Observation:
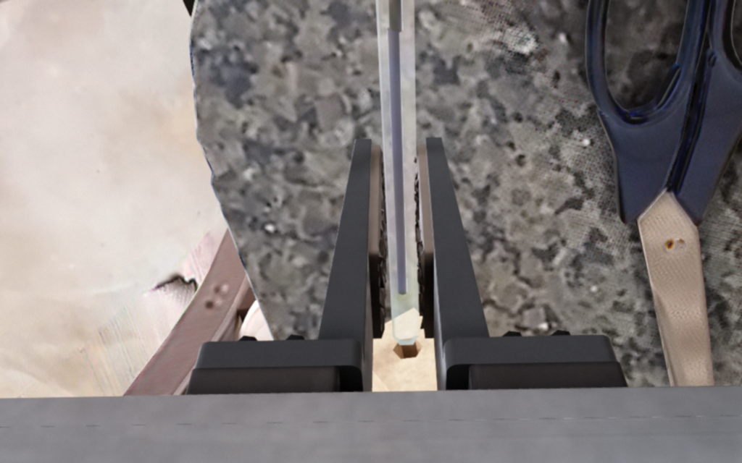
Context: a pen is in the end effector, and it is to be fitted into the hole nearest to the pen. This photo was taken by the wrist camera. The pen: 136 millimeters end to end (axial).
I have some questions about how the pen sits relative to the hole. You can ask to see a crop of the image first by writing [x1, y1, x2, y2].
[350, 260, 470, 380]
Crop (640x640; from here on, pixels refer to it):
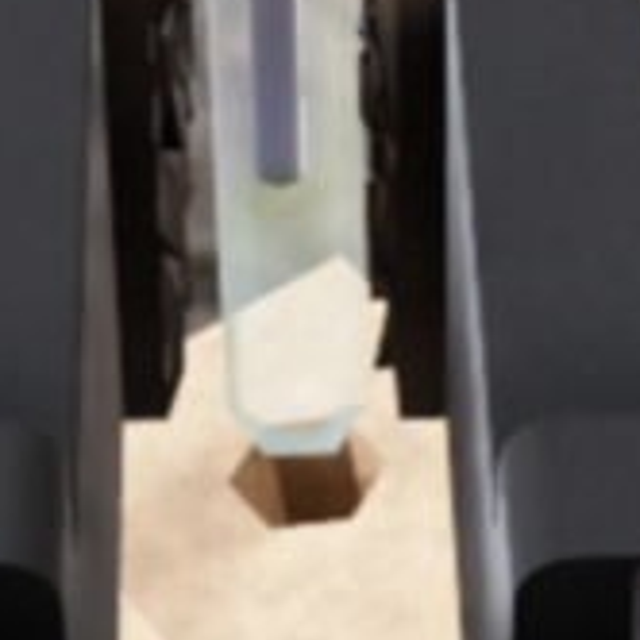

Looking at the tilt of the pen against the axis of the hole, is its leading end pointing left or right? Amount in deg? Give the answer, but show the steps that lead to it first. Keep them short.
Leading end at (297, 409)
20 mm back along its center line: (288, 171)
If it were straight, that would be at (242, 157)
The difference has a component of 42.2 px right
At about 18.41 px/mm, that's 42.2 / 18.41 = 2.3 mm
Its back end leans asin(2.3 / 20) = 7° that way, so its leading end points left
=> left, 7°

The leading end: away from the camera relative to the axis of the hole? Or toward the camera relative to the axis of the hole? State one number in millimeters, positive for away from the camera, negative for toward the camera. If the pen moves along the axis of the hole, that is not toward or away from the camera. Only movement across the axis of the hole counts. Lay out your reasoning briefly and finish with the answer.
Leading end at (297, 409), hole at (307, 471)
Gap along the axis ≈ 3.7 mm
Pushed straight in, it lands at (306, 452)
Its miss has a component of 19.0 px away from the camera
Scale that way ≈ 12.75 px/mm
Offset = 19.0 / 12.75 = 1.5 mm
=> 1.5

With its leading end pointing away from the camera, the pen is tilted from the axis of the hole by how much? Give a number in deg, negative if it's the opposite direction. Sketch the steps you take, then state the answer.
Leading end at (297, 409)
20 mm back along its center line: (288, 171)
If it were straight, that would be at (242, 157)
The difference has a component of 20.0 px toward the camera
At about 12.53 px/mm, that's 20.0 / 12.53 = 1.6 mm
Its back end leans asin(1.6 / 20) = 5° that way, so its leading end points away from the camera
=> 5

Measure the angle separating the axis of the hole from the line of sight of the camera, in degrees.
43°

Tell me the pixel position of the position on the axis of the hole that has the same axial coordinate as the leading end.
(298, 428)
